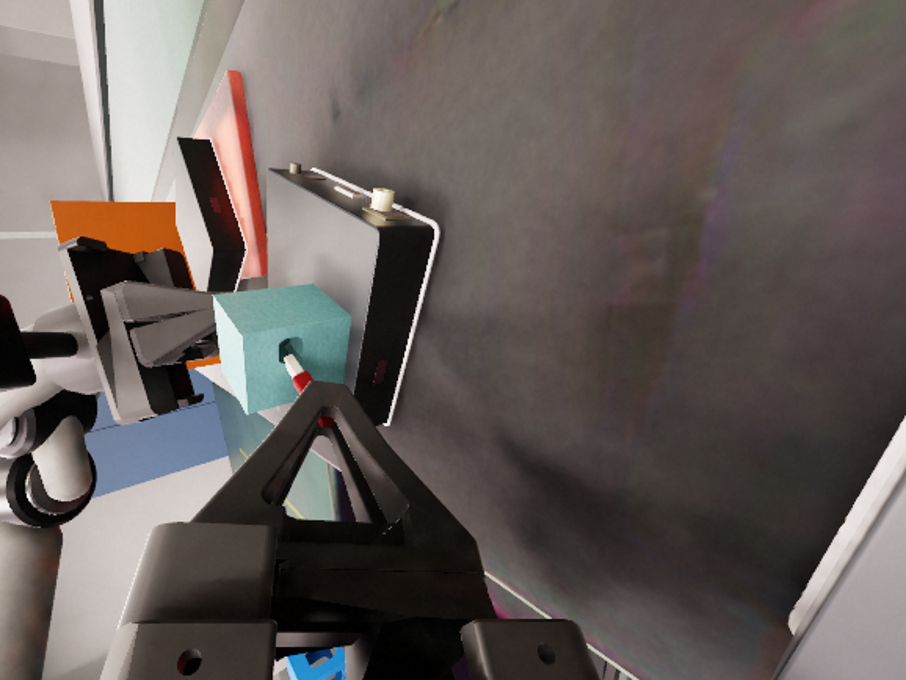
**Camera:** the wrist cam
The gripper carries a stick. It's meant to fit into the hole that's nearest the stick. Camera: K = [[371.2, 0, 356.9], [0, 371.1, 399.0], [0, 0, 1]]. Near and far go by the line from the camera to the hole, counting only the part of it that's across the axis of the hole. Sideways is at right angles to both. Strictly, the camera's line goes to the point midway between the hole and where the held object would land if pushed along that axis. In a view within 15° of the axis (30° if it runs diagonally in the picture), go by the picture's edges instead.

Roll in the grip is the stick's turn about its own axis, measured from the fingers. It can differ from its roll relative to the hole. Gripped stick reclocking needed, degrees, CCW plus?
-14°
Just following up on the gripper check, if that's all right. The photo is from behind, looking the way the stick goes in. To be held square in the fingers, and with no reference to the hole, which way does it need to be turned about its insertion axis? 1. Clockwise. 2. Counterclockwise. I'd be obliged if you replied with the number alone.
1
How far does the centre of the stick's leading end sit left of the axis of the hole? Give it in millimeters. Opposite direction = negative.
3.4
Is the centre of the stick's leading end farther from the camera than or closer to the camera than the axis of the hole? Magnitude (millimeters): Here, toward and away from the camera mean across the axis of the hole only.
Farther, 2.9 mm
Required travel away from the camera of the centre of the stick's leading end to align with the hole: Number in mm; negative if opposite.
-2.9
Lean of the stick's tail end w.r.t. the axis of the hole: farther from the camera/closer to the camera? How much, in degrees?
Farther, 9 degrees
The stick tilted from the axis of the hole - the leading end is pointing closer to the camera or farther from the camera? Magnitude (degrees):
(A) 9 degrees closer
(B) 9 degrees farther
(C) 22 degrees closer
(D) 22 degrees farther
A
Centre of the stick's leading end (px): [289, 361]
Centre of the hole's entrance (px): [291, 350]
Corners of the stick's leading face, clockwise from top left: [283, 356], [292, 353], [294, 366], [286, 369]
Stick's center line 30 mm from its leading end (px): [325, 414]
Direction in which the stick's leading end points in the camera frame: [-0.53, -0.69, 0.49]
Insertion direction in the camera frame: [-0.53, -0.58, 0.62]
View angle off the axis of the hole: 39 degrees
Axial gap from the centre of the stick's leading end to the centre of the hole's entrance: 1.2 mm
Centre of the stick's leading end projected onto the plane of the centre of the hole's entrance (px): [288, 360]
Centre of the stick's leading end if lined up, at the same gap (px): [292, 352]
